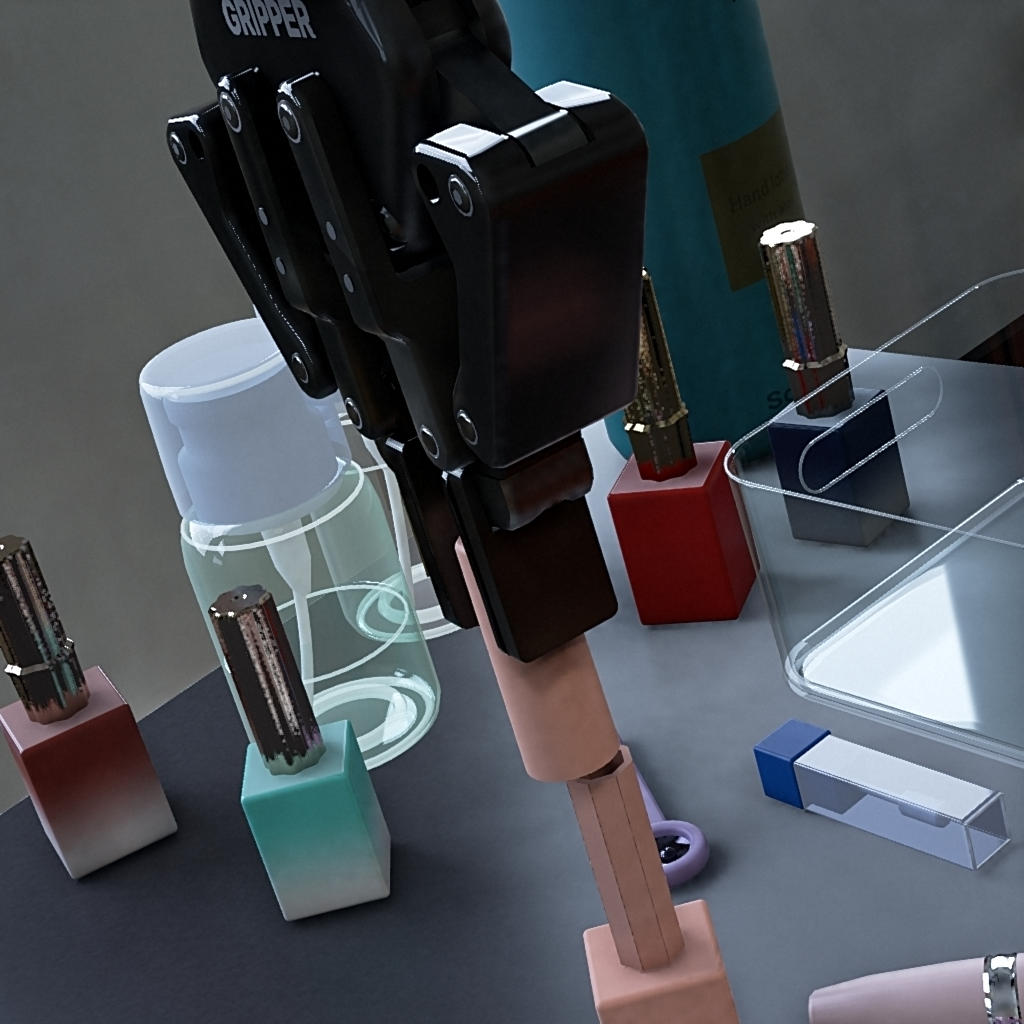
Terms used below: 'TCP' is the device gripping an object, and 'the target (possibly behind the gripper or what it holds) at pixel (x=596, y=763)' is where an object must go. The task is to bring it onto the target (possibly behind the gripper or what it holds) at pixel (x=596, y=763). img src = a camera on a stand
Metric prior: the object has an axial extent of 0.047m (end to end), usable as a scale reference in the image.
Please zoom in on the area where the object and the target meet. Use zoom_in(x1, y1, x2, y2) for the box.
zoom_in(480, 630, 690, 840)
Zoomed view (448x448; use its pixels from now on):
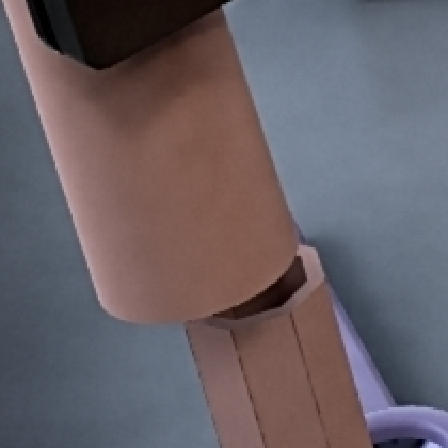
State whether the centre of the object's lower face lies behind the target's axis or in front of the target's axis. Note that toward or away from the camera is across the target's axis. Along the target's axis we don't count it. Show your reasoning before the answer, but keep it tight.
Leading end at [197, 266], target at [249, 283]
Gap along the axis ≈ 4.5 mm
Pushed straight on, it lands at [210, 309]
Its miss has a component of 13.7 px toward the viewer
Scale that way ≈ 6.09 px/mm
Offset = 13.7 / 6.09 = 2.2 mm
Answer: in front
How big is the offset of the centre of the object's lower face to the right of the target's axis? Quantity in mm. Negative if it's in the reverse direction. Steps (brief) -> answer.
Leading end at [197, 266], target at [249, 283]
Gap along the axis ≈ 4.5 mm
Pushed straight on, it lands at [210, 309]
Its miss has a component of 44.2 px to the left
Scale that way ≈ 11.53 px/mm
Offset = 44.2 / 11.53 = 3.8 mm
Answer: -3.8
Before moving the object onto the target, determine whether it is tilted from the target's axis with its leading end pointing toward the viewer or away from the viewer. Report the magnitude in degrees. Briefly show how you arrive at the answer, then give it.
If it were straight, the object would be seen about 59° from end-on
It's seen about 62° from end-on
Its top leans 62 - 59 = 3° away from the viewer, so its leading end points toward the viewer
Answer: toward, 3°
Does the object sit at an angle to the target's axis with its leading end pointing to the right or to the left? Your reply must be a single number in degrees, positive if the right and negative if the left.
1
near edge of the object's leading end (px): [211, 315]
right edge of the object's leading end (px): [297, 235]
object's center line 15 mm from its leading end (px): [149, 117]
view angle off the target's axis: 58°
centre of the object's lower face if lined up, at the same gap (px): [236, 241]
